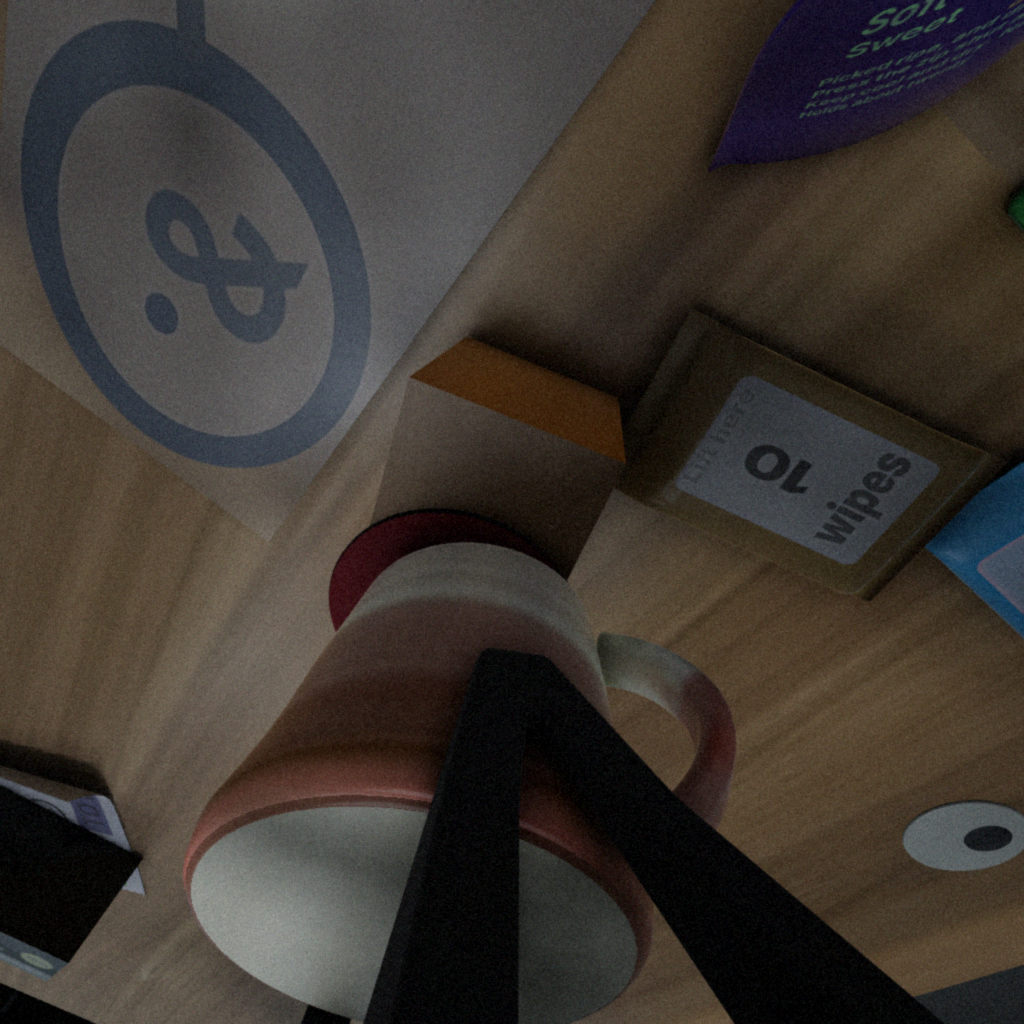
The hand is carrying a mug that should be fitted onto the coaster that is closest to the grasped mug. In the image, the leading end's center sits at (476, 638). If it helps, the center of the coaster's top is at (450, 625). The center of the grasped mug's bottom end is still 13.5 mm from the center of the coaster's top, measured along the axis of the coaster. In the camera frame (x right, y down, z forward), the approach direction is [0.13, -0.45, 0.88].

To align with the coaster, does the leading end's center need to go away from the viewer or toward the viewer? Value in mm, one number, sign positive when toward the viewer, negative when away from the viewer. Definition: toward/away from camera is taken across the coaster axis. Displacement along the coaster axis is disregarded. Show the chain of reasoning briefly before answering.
Leading end at (476, 638), coaster at (450, 625)
Gap along the axis ≈ 13.5 mm
Pushed straight on, it lands at (483, 612)
Its miss has a component of 22.3 px toward the viewer
Scale that way ≈ 2.22 px/mm
Offset = 22.3 / 2.22 = 10.0 mm
=> -10.0

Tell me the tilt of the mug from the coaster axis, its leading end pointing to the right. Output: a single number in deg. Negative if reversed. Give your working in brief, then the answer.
Leading end at (476, 638)
20 mm back along its center line: (466, 685)
If it were straight, that would be at (462, 684)
The difference has a component of 3.6 px to the right
At about 3.46 px/mm, that's 3.6 / 3.46 = 1.0 mm
Its tail end leans asin(1.0 / 20) = 3° that way, so its leading end points to the left
=> -3
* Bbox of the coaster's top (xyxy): [328, 511, 580, 717]
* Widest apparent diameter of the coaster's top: 259 px
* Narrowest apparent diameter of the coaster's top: 198 px
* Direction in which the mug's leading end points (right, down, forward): [0.08, -0.47, 0.88]
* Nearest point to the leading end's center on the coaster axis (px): (441, 651)
